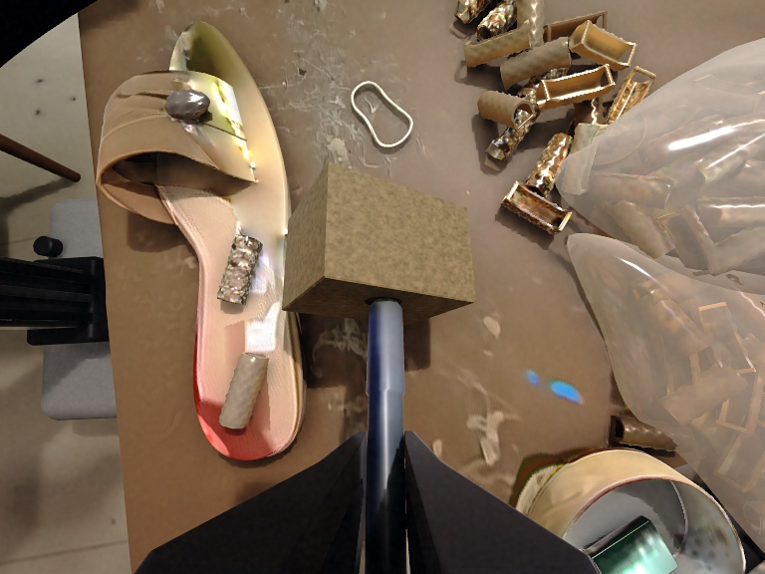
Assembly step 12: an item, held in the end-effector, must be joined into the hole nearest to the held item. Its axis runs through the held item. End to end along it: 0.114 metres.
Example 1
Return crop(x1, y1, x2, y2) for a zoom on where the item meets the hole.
crop(280, 280, 460, 460)
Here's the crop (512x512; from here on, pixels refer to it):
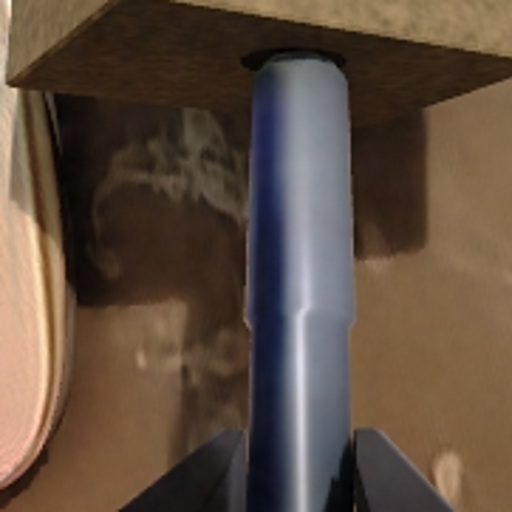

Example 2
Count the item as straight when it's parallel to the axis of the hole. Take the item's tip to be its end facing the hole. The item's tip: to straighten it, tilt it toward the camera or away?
Toward, by 13°.

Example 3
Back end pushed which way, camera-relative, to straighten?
Away from the camera.

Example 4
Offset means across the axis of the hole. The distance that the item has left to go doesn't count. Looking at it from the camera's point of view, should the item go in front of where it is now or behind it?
behind

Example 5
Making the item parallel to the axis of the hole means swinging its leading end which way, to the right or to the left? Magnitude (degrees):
1° left
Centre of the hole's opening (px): (293, 62)
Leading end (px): (300, 68)
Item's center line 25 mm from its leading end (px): (300, 245)
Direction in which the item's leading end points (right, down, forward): [0.00, -0.85, 0.52]
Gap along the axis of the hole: 1.7 mm
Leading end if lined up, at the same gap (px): (293, 74)
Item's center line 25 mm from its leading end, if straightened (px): (303, 255)
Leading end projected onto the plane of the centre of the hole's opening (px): (299, 56)
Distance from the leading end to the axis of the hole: 3.0 mm
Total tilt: 13°
